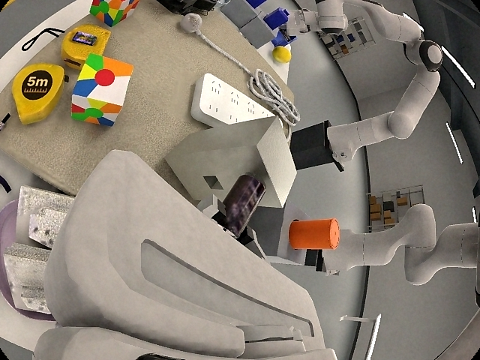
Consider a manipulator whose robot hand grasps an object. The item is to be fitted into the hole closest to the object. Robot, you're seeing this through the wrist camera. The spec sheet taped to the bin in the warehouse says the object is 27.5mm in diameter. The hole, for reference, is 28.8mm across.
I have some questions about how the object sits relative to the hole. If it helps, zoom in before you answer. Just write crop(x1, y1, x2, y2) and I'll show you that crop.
crop(200, 140, 320, 260)
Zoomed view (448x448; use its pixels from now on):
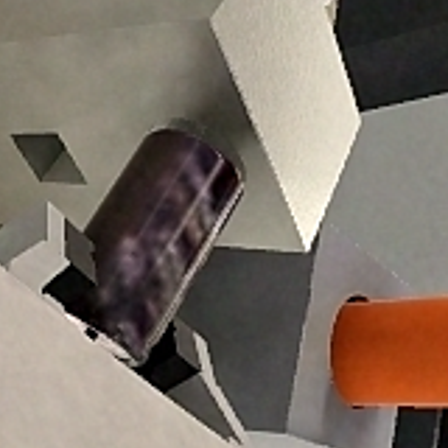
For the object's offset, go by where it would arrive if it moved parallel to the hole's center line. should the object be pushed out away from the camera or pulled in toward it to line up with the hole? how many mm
pushed out away from the camera, 9.4 mm
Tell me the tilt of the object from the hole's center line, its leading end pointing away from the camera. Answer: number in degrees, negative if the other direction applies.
-12
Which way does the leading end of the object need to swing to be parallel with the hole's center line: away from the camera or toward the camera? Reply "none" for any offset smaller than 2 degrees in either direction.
Away
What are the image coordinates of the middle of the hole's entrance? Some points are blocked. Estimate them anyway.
(193, 160)
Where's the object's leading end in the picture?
(195, 163)
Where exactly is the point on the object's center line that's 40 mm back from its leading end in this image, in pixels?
(110, 300)
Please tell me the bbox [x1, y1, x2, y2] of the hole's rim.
[143, 118, 245, 200]
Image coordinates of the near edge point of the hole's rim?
(212, 129)
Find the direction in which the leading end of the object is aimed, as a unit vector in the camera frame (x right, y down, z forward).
[0.50, -0.76, 0.42]
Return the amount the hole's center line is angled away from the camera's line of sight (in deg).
52 degrees
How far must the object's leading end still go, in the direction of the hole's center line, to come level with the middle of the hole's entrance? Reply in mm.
7.6 mm
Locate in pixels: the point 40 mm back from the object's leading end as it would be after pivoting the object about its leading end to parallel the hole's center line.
(118, 290)
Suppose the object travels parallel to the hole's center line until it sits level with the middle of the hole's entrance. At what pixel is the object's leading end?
(207, 142)
